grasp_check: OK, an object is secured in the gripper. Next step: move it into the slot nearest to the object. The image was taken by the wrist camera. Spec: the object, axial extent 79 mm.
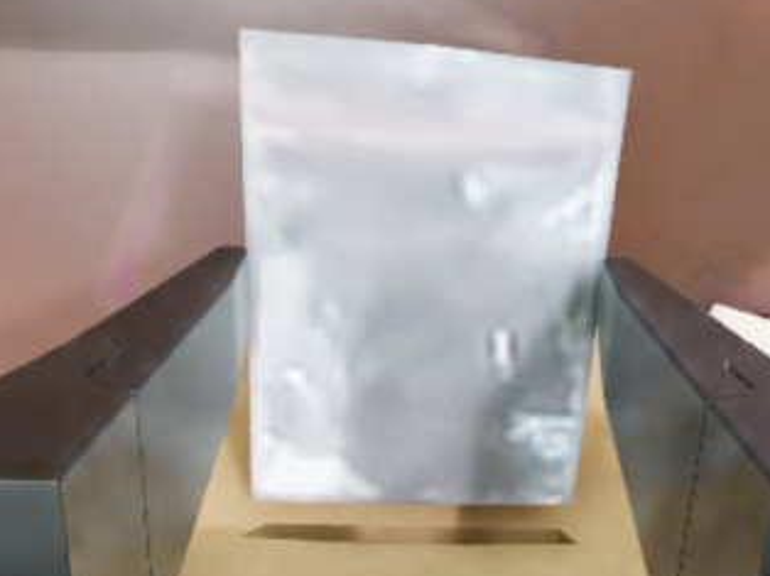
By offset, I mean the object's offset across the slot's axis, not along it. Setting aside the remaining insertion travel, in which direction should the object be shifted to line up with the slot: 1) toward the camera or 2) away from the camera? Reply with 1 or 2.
1

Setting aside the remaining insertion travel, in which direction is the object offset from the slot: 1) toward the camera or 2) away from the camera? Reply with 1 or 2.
2

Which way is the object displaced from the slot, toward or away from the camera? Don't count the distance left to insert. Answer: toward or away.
away
